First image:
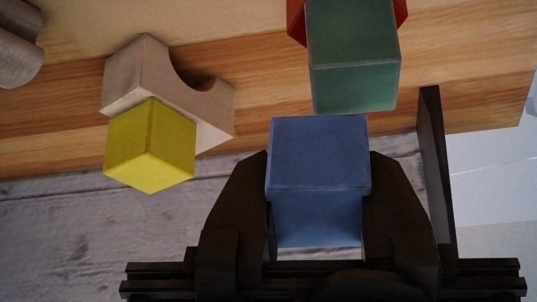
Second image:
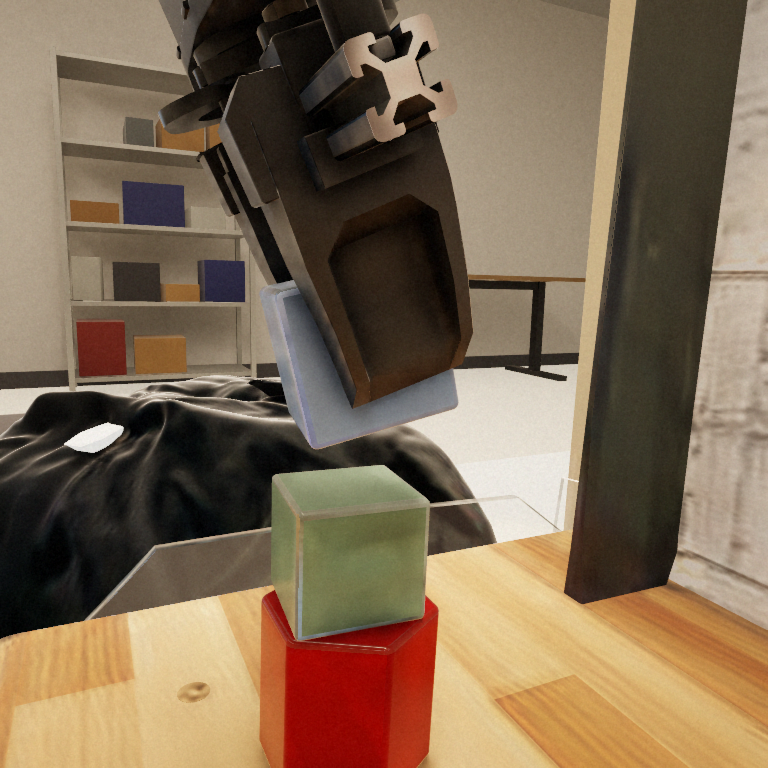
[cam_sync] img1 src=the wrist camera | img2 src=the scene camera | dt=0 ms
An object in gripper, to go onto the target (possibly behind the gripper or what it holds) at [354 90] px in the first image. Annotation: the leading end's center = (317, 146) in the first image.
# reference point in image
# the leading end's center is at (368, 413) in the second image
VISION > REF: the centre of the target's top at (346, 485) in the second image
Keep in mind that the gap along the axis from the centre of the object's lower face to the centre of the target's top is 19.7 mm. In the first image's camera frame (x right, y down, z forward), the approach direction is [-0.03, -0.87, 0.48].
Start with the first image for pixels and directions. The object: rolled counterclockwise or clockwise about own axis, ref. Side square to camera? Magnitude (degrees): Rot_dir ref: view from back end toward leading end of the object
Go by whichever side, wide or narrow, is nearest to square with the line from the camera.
4 degrees clockwise

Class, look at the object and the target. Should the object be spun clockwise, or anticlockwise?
anticlockwise

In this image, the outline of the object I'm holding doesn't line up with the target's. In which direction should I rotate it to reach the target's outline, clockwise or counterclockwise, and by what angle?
Counterclockwise, 3°.

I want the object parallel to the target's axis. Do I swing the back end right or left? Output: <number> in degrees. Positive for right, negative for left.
-1

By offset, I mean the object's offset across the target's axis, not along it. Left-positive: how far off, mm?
13.5 mm

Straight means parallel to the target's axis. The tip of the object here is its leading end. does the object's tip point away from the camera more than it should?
yes

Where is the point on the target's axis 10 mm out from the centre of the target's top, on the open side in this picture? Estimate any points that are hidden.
(357, 116)

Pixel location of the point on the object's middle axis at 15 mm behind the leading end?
(320, 182)

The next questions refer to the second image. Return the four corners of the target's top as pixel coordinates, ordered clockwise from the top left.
(271, 472), (386, 463), (431, 500), (295, 514)

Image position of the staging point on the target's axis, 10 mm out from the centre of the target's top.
(347, 443)

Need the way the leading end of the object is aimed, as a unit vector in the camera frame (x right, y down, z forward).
[0.21, 0.95, 0.23]

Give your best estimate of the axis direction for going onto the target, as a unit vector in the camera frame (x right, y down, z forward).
[-0.02, 0.99, 0.16]

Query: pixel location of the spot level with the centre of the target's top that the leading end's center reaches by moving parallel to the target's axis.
(367, 505)

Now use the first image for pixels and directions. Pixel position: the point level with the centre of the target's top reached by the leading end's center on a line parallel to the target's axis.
(313, 94)

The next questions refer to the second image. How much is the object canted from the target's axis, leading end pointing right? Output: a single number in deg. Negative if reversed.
13
